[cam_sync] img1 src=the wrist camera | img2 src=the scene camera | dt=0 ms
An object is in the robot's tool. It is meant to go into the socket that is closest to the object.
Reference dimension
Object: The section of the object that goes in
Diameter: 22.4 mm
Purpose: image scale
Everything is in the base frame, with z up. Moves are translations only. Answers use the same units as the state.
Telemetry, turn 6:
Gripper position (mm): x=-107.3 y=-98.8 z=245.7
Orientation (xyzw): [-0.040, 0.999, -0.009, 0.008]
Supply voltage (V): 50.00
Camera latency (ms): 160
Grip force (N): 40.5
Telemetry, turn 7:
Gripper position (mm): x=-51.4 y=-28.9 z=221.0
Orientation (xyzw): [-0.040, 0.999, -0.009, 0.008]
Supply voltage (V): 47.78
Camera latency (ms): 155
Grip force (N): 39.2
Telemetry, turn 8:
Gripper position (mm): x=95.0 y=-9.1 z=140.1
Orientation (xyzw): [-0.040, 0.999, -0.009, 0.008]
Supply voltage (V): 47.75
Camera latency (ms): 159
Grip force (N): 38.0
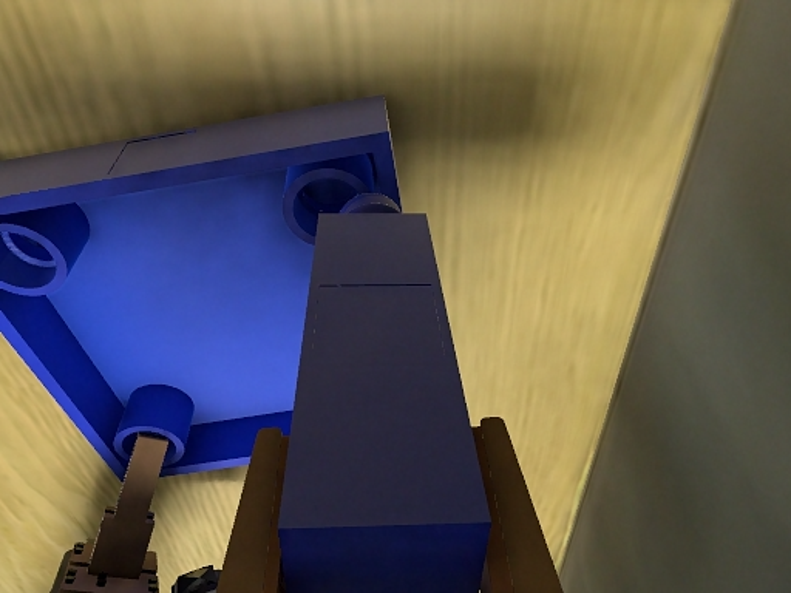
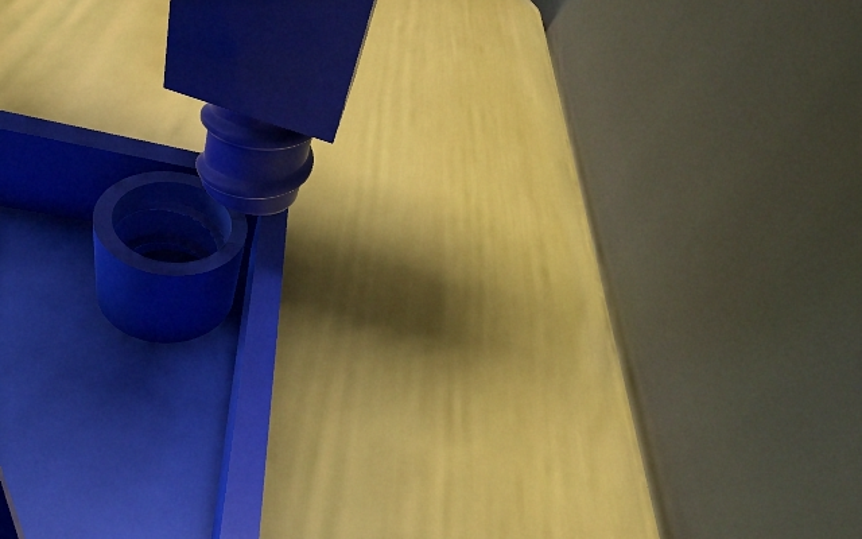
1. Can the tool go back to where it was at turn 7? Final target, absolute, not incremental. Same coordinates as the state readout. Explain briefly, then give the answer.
Now at x=95.0 y=-9.1 z=140.1
Move by x=-146.4 y=-19.8 z=80.9
x: 95.0 - 146.4 = -51.4
y: -9.1 - 19.8 = -28.9
z: 140.1 + 80.9 = 221.0
Answer: x=-51.4 y=-28.9 z=221.0
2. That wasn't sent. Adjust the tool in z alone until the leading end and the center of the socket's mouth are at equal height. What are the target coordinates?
x=95.0 y=-9.1 z=127.0
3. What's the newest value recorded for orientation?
[-0.040, 0.999, -0.009, 0.008]
